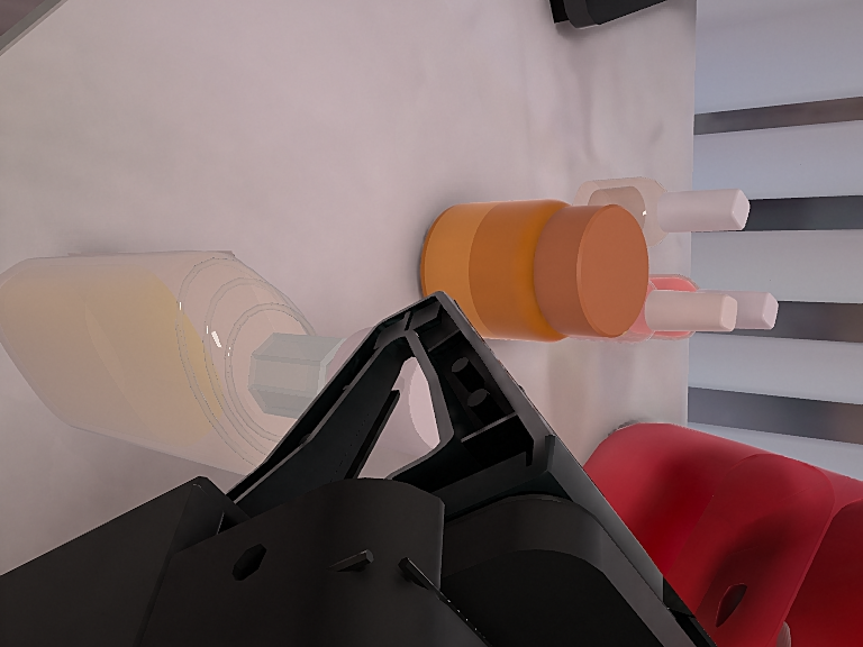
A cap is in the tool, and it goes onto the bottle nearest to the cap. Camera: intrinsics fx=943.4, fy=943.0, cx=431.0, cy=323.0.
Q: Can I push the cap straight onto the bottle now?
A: Not yet. Tilt the cap's back end 10° away from the camera, pivoting on its leading end. Shift the cap 2.5 mm towards the camera. Then slide it straight on.
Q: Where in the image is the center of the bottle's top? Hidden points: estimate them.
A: x=351, y=382
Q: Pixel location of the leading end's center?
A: x=376, y=384
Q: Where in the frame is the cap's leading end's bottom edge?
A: x=369, y=443
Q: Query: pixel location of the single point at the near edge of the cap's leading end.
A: x=326, y=378
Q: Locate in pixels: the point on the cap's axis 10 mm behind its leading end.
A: x=409, y=389
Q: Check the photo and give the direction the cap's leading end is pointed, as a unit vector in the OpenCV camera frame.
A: [-0.61, -0.02, 0.80]
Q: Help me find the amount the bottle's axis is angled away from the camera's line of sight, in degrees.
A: 43
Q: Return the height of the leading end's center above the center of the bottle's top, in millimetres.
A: 4.2
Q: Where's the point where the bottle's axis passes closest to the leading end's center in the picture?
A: x=366, y=384
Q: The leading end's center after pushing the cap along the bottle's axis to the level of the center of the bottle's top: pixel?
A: x=360, y=382
